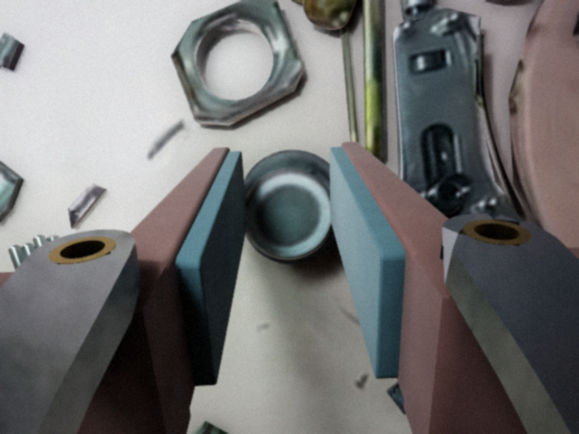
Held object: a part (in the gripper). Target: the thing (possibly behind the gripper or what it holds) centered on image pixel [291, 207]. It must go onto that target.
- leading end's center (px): (288, 213)
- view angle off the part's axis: 7°
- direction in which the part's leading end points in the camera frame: [-0.01, -0.14, 0.99]
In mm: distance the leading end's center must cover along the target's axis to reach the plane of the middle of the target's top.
Unclear when looking along the axis: about 4 to 17 mm. A side view would settle it.
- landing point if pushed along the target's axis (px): (291, 213)
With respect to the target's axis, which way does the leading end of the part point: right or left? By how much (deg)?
4° left
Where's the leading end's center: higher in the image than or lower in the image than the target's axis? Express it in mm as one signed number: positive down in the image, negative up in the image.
2
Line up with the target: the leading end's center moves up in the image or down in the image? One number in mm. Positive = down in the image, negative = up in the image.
-2
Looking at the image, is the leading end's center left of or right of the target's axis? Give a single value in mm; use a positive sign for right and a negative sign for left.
0
